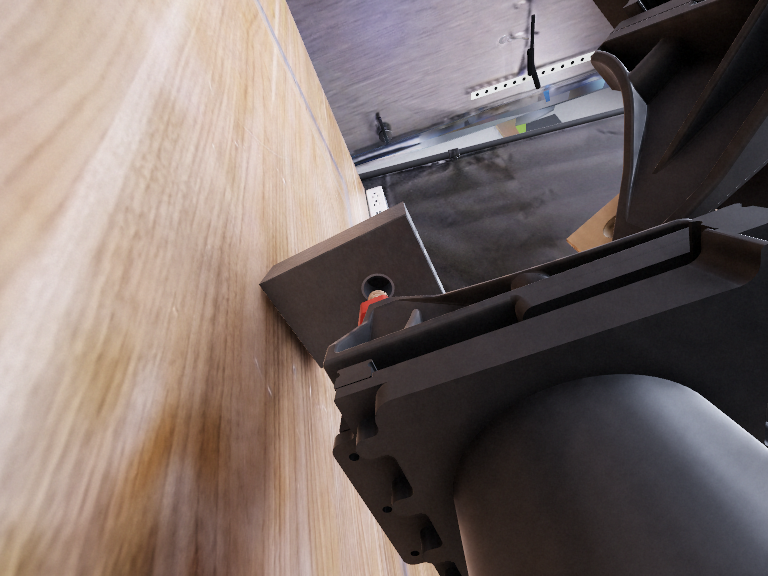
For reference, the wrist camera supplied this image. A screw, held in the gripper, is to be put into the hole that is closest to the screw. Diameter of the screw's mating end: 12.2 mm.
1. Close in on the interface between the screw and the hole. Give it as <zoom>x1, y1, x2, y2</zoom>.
<zoom>330, 220, 430, 320</zoom>
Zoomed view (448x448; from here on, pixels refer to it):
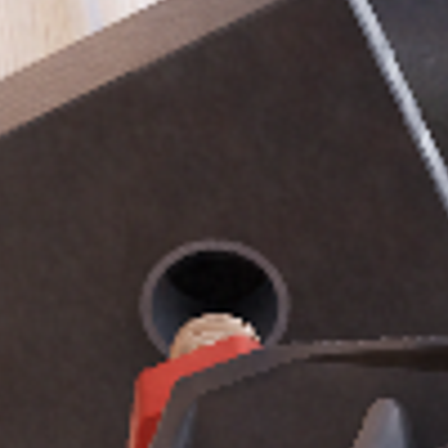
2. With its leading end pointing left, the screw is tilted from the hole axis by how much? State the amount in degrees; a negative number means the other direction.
4
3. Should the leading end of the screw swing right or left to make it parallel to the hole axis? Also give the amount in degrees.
4° right
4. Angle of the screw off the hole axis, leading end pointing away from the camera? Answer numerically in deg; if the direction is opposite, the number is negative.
3
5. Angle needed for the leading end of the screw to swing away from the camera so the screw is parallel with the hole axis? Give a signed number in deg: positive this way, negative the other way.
-3
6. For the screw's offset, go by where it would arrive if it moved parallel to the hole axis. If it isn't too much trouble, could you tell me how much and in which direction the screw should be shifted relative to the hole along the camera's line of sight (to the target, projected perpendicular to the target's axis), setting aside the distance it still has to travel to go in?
3 mm toward the camera
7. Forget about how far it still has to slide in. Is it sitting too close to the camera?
No
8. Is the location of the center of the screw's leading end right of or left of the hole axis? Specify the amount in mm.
0 mm
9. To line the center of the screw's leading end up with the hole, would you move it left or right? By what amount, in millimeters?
0 mm
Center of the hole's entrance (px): (214, 307)
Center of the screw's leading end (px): (215, 352)
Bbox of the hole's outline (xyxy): [150, 249, 278, 363]
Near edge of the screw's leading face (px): (216, 311)
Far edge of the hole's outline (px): (212, 363)
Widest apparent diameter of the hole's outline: 128 px
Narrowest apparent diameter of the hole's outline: 113 px
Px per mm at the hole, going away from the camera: 6.4
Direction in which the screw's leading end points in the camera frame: [-0.08, -0.40, 0.91]
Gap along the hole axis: 7 mm
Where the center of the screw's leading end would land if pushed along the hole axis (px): (215, 328)
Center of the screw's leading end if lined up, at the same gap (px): (214, 331)
